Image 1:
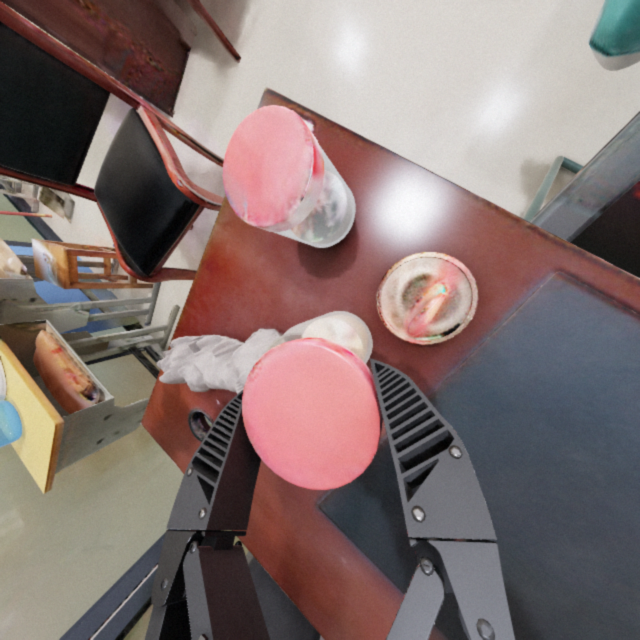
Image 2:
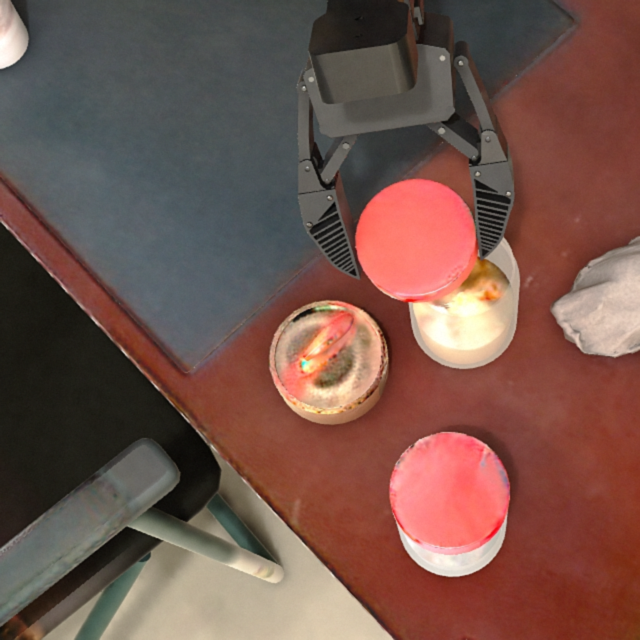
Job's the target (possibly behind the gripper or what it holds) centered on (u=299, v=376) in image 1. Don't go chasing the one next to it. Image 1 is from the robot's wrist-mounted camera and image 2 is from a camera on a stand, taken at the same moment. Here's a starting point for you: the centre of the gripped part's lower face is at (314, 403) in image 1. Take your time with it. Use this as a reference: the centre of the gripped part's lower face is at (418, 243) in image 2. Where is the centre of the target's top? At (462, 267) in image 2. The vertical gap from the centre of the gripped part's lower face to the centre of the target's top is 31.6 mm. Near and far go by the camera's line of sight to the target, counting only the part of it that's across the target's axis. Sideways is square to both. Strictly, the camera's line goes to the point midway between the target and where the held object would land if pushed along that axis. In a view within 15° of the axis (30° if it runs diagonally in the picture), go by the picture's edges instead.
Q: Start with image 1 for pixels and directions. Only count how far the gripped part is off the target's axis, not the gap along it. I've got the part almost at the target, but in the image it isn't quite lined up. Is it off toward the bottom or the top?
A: bottom

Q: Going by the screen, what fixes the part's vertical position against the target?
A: Bring it higher

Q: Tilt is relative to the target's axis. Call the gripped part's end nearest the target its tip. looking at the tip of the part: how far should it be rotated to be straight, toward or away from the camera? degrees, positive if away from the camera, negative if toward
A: -8°

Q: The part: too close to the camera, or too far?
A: Too close

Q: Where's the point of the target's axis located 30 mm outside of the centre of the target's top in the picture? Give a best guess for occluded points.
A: (276, 396)

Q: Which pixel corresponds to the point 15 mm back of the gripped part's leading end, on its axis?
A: (303, 414)

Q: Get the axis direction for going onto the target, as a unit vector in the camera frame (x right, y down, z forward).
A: [0.38, -0.16, 0.91]

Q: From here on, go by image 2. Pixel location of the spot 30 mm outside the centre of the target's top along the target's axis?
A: (461, 249)

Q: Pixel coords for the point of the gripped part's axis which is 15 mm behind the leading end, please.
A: (415, 237)

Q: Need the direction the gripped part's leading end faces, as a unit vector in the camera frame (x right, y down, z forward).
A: [0.19, 0.19, 0.96]

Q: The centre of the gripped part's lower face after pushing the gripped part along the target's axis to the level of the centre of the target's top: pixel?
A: (420, 262)

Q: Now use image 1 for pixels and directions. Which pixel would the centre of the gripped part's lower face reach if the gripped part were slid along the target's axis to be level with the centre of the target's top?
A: (333, 380)
